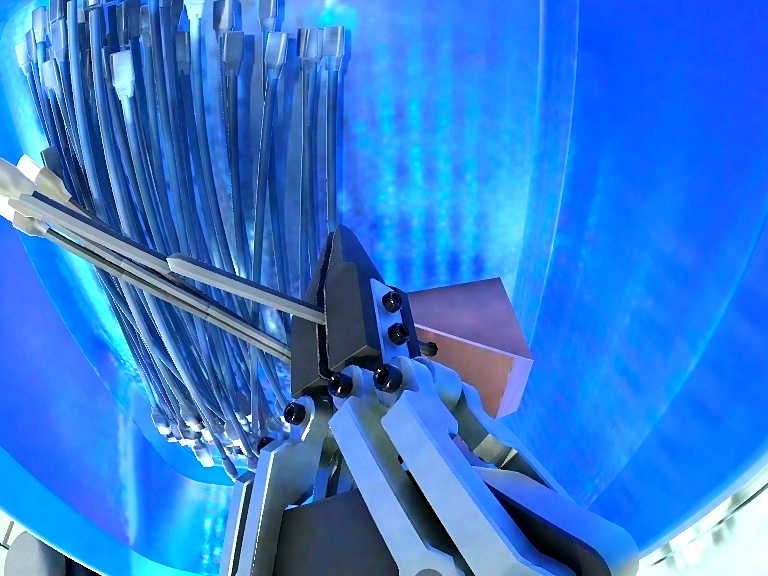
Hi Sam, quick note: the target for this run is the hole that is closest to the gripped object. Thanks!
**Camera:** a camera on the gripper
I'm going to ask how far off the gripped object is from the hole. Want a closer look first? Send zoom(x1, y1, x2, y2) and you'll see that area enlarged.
zoom(380, 310, 480, 410)
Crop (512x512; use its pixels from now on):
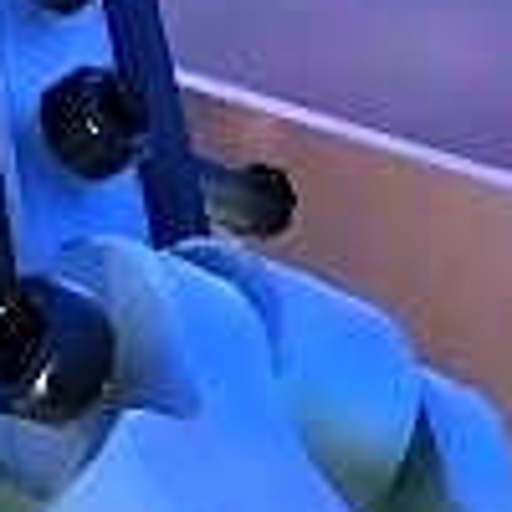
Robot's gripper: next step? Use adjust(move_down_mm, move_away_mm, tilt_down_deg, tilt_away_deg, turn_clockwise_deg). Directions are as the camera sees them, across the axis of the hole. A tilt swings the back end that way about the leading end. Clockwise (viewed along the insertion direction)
adjust(0.0, -2.0, 6, -11, 0)
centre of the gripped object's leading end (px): [230, 198]
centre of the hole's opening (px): [258, 202]
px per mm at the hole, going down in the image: 15.1
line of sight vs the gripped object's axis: 38°
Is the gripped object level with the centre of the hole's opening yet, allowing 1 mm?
yes
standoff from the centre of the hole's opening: 0.3 mm
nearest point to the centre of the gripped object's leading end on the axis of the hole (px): [256, 201]
